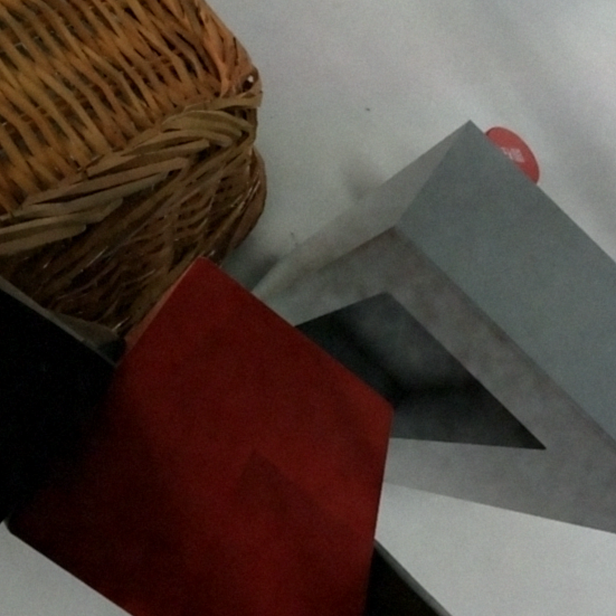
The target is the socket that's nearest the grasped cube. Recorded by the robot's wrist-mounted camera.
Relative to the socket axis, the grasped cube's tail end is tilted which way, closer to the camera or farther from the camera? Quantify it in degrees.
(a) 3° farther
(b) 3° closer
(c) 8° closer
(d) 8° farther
c

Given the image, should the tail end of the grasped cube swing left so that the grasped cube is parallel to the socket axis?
Yes

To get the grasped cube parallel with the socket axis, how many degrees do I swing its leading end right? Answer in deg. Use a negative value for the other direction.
13

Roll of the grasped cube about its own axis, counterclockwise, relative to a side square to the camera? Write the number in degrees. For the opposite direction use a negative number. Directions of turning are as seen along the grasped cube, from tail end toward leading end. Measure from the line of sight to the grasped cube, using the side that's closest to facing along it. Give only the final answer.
-20

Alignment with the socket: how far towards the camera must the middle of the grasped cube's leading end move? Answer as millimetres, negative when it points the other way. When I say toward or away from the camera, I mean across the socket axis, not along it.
-16.4

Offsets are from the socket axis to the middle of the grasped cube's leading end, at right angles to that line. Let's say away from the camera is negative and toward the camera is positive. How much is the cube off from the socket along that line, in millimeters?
+16.4 mm

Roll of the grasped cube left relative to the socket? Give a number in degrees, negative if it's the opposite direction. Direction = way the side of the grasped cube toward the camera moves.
-1
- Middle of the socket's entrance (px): [383, 379]
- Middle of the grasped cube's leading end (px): [236, 365]
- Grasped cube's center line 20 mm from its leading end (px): [200, 439]
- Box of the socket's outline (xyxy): [275, 290, 549, 450]
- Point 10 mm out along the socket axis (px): [367, 406]
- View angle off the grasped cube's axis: 60°
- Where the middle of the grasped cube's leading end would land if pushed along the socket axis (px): [297, 288]
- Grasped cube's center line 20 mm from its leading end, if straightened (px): [183, 431]
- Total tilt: 15°
